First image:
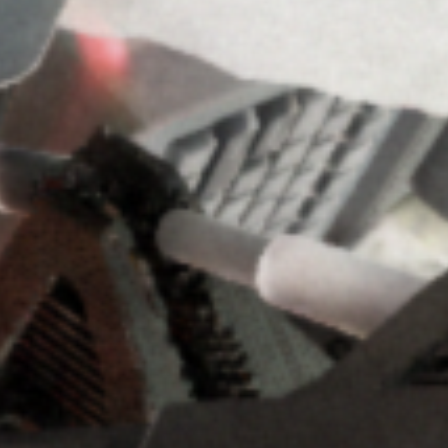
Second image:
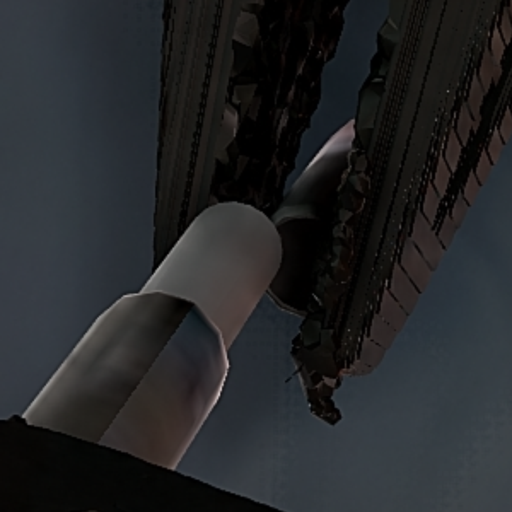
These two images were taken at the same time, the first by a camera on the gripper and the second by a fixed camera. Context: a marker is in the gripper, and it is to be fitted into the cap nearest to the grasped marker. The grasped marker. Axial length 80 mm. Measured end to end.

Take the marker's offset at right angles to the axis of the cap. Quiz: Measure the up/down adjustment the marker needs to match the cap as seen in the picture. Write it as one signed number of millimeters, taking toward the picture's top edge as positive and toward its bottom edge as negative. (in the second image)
-8.1 mm
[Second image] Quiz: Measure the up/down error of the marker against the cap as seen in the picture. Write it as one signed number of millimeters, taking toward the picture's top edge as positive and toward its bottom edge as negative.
+8.1 mm
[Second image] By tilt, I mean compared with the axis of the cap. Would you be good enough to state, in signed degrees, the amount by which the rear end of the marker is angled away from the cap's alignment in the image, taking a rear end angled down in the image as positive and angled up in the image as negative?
-2°
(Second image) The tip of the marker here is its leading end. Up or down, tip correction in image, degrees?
Up 2°
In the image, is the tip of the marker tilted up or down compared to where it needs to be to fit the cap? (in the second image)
down
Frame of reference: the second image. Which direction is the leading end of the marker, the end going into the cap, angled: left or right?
left
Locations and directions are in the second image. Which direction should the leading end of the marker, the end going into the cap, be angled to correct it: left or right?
right
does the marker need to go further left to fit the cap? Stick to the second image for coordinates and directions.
no
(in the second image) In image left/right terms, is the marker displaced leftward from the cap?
Yes
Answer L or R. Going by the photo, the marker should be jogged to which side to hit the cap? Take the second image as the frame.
R
